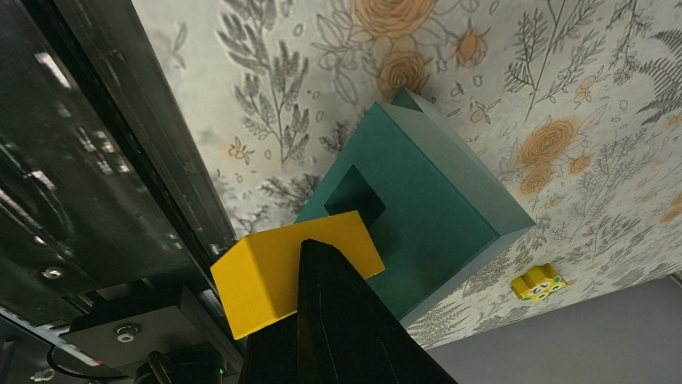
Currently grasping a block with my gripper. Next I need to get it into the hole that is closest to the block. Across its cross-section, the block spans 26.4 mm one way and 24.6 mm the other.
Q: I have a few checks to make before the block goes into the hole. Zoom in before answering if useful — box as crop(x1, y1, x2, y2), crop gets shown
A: crop(130, 44, 470, 384)
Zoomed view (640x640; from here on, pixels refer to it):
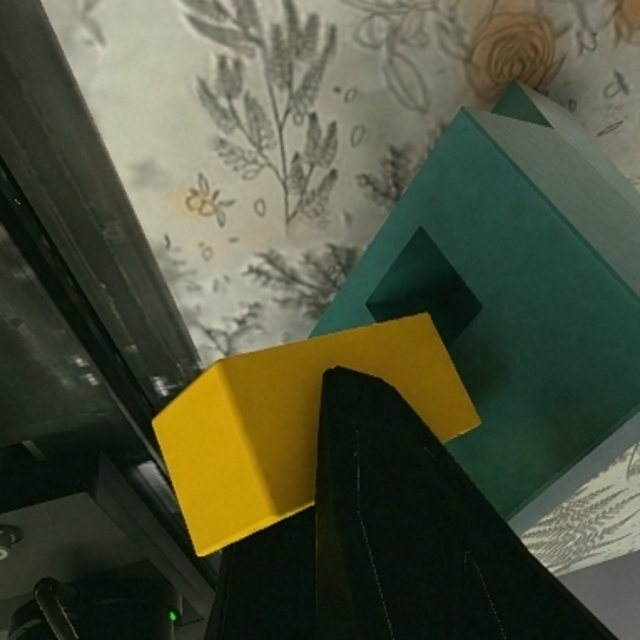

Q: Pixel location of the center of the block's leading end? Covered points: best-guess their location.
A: (415, 390)

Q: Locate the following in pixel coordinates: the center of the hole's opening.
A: (418, 305)

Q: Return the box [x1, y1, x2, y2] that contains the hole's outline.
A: [364, 224, 483, 384]

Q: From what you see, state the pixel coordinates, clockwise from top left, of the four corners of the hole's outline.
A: (420, 224), (483, 307), (417, 384), (364, 303)

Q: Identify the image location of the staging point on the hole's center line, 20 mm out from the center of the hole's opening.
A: (355, 311)

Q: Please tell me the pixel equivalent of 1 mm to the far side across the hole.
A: 3.1

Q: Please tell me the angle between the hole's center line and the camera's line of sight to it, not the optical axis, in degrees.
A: 43

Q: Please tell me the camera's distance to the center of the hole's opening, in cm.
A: 15.2 cm

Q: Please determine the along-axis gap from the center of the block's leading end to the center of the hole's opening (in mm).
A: 11.9

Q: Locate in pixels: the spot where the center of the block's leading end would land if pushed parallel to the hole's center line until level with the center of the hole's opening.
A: (451, 381)

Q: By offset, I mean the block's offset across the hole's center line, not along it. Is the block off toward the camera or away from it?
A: toward

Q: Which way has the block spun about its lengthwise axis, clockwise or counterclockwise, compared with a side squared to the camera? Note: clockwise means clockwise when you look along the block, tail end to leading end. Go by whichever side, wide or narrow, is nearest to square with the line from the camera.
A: counterclockwise

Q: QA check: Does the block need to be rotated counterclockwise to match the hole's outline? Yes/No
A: Yes

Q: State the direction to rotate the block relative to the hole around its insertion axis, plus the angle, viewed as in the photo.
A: counterclockwise, 15°

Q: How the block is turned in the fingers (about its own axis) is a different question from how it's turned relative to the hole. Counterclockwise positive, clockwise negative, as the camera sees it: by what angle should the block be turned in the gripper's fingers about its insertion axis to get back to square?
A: 3°

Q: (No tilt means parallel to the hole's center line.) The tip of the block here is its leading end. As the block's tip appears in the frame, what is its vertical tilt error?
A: Tip tilted up

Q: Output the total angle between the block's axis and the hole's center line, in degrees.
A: 4
